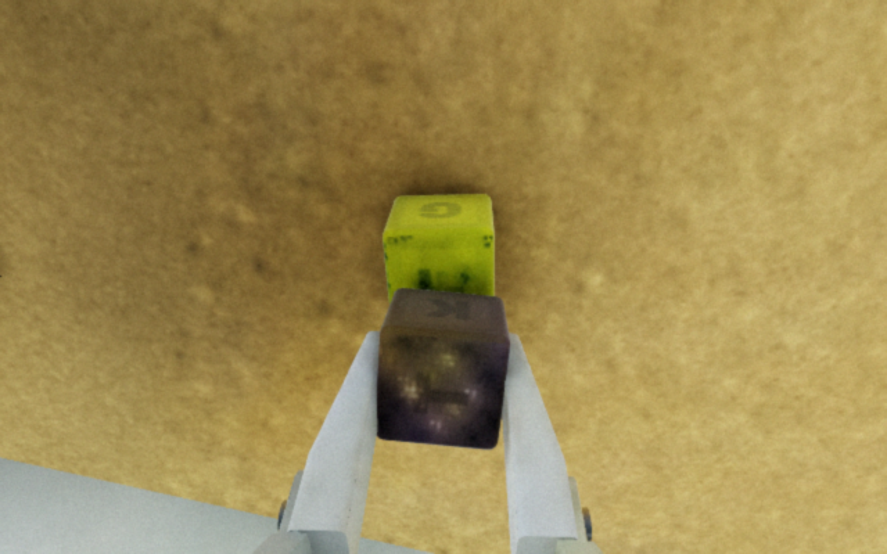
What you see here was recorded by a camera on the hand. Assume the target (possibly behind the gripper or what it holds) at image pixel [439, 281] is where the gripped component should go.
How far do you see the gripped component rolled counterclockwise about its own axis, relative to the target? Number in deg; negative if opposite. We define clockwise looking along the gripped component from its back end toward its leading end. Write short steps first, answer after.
Across its leading end, its midline runs from [393, 334] to [497, 344]
Matched to the target, that would run from [393, 340] to [497, 338]
So it's rolled about 7° clockwise
Final answer: -7

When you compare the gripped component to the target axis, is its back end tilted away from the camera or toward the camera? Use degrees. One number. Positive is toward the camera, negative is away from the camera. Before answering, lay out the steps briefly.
Leading end at [445, 339]
30 mm back along its center line: [441, 382]
If it were straight, that would be at [440, 397]
The difference has a component of 14.4 px toward the camera
At about 2.67 px/mm, that's 14.4 / 2.67 = 5.4 mm
Its back end leans asin(5.4 / 30) = 10° that way, so its leading end points away from the camera
Final answer: 10

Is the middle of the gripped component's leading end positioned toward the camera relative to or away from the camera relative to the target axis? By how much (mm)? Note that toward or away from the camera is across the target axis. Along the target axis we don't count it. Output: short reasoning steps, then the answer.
Leading end at [445, 339], target at [439, 281]
Gap along the axis ≈ 5.4 mm
Pushed straight on, it lands at [445, 330]
Its miss has a component of 48.3 px away from the camera
Scale that way ≈ 2.49 px/mm
Offset = 48.3 / 2.49 = 19.4 mm
Final answer: Away, 19.4 mm
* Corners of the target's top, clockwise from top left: [382, 234], [492, 232], [492, 325], [391, 326]
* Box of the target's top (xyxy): [382, 232, 492, 326]
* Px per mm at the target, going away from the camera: 2.6
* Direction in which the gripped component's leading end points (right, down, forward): [0.04, -0.31, 0.95]
